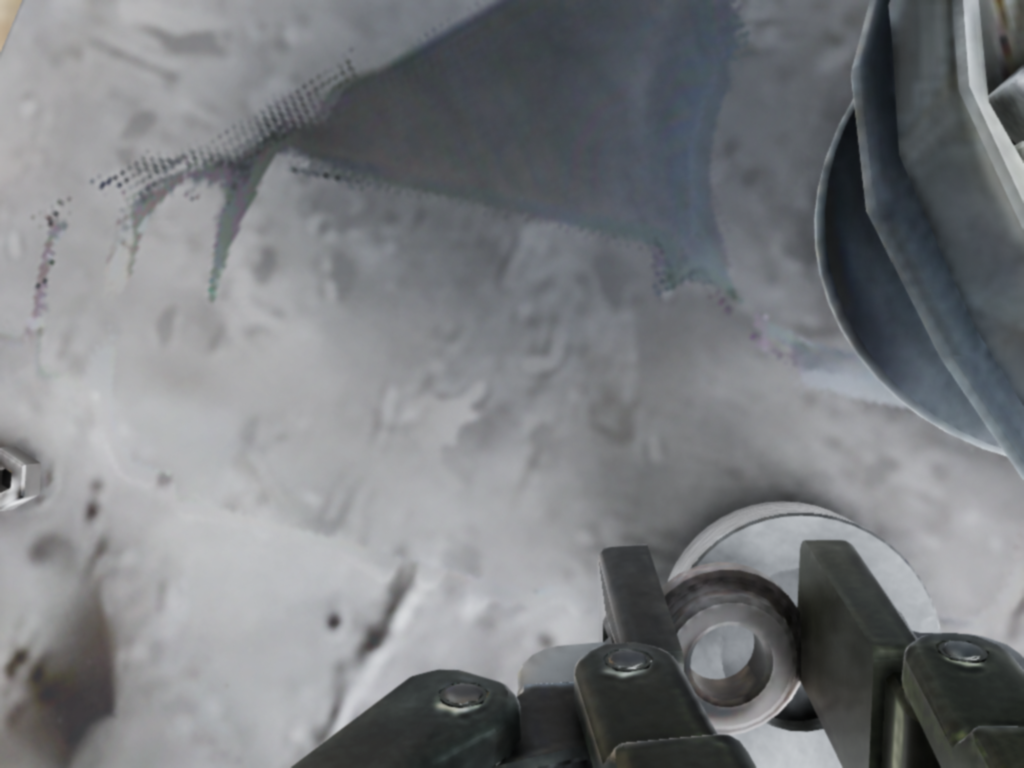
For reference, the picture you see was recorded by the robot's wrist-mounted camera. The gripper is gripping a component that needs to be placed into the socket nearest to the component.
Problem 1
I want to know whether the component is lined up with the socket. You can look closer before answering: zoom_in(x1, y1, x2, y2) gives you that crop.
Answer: zoom_in(450, 238, 980, 768)
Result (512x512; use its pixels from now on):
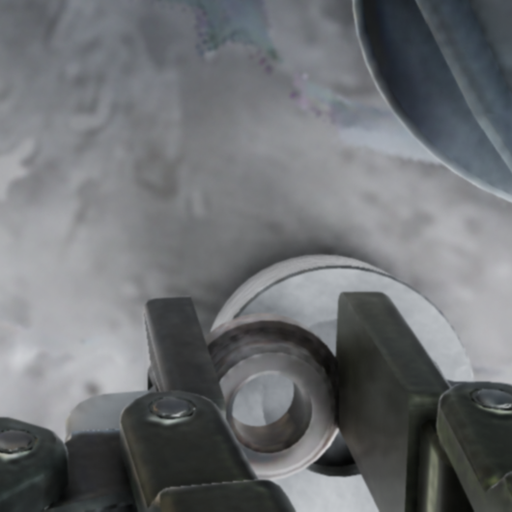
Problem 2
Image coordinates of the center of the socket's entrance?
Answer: [341, 397]
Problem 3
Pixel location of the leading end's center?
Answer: [258, 390]
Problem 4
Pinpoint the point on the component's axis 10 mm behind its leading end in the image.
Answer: [270, 411]
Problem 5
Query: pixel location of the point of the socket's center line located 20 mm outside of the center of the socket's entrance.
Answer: [362, 427]
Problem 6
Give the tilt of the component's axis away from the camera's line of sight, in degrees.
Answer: 20°
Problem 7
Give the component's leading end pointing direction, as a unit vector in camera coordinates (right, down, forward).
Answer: [0.00, -0.08, 1.00]
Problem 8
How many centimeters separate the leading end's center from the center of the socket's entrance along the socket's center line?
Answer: Unclear from nearly end-on: roughly 0.00 to 1.60 cm. A look from the side would help.
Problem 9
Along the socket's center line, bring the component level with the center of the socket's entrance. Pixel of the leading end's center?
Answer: [253, 378]
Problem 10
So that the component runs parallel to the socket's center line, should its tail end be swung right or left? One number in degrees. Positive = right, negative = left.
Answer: -5
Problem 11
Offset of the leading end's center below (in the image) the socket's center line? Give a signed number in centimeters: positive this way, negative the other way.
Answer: -0.29
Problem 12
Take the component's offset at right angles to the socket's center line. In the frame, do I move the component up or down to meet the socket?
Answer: down
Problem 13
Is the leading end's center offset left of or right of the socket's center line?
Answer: left
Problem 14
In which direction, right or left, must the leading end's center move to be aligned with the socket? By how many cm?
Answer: right, 1.43 cm
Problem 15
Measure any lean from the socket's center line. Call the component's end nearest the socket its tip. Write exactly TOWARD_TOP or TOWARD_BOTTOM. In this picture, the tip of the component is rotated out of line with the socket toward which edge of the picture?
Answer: TOWARD_TOP
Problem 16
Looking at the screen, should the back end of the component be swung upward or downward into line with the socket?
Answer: upward
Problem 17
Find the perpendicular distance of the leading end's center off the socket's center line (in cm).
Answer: 1.46 cm
